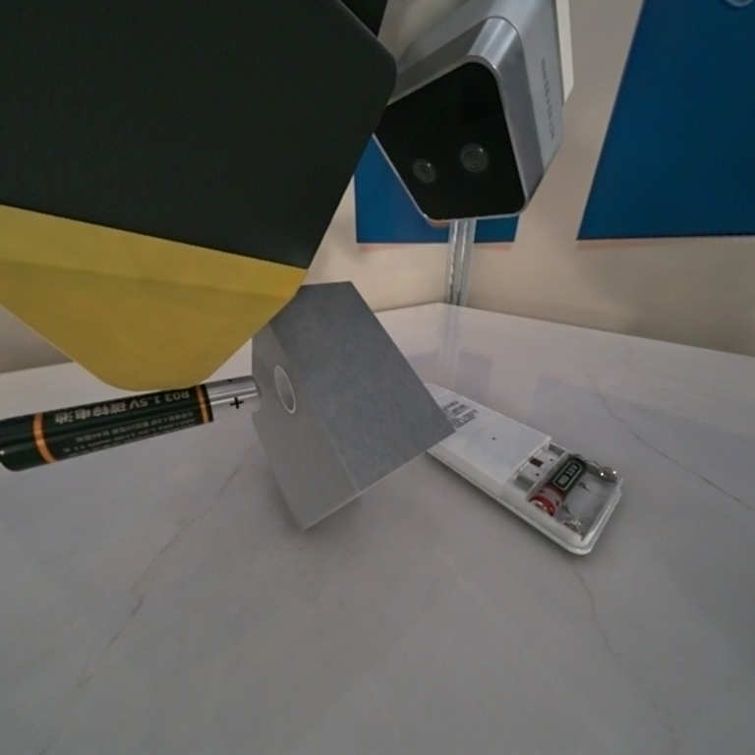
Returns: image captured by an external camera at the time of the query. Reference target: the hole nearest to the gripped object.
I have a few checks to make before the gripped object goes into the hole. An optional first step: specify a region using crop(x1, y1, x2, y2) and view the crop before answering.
crop(10, 310, 300, 600)
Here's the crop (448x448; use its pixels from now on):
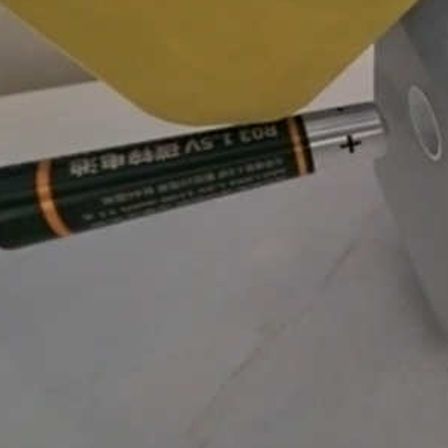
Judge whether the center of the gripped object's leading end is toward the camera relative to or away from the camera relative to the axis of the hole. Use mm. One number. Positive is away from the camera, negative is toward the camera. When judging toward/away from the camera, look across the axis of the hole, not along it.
+3.0
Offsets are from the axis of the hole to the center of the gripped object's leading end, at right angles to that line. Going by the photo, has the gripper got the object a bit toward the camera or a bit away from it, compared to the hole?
A bit away from the camera, 3.0 mm.
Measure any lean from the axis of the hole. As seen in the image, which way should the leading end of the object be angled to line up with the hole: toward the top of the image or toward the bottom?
top
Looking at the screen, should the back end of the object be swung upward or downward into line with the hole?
downward
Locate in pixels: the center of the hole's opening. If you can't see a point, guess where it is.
(424, 123)
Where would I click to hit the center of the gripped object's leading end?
(386, 126)
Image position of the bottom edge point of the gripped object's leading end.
(392, 153)
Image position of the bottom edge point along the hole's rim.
(434, 155)
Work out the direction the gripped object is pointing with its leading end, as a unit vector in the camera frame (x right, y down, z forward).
[0.78, -0.19, 0.59]
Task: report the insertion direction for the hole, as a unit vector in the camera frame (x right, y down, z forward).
[0.78, -0.27, 0.56]
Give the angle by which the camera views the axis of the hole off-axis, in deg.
75°
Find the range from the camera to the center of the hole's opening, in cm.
8.1 cm
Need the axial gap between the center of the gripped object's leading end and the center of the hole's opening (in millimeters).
5.8 mm
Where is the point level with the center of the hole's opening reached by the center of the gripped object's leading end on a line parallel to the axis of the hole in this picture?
(417, 117)
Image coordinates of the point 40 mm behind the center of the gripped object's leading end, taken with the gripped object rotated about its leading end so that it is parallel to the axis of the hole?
(66, 221)
